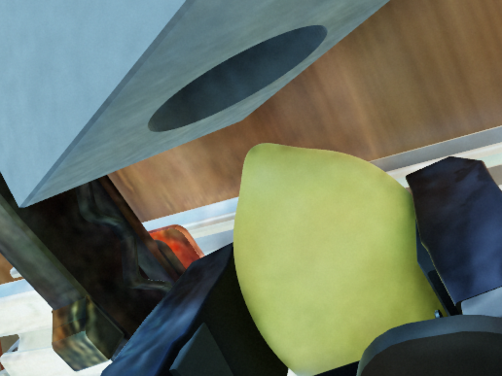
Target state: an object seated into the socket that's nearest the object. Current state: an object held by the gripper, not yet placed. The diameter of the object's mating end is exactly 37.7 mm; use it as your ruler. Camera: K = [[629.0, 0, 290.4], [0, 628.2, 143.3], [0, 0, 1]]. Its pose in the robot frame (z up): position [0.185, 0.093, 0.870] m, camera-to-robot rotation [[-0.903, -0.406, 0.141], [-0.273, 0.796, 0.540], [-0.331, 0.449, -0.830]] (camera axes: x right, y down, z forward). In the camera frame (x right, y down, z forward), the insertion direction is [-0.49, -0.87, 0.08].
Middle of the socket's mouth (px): (239,81)
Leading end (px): (252,147)
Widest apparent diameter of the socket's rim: 205 px
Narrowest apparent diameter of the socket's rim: 43 px
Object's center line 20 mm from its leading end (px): (313,228)
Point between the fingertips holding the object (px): (349,250)
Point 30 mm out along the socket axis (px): (316,216)
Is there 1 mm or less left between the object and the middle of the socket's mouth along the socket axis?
No
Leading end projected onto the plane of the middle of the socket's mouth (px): (221,92)
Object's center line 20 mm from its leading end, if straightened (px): (303,237)
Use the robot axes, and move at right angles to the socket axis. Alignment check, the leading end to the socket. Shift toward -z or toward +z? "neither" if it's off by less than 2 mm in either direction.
neither
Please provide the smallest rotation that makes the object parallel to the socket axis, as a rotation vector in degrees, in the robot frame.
[6, 10, 0]
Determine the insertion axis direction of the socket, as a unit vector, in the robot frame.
[0.81, -0.51, -0.29]
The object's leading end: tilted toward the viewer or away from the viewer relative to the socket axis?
Toward
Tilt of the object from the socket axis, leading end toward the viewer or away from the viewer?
Toward
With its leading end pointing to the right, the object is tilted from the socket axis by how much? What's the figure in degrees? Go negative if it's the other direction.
-7
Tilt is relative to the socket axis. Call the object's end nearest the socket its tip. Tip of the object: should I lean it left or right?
Right.
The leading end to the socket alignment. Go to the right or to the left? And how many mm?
Right, 4.1 mm
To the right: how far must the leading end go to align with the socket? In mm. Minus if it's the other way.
4.1
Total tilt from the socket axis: 12 degrees
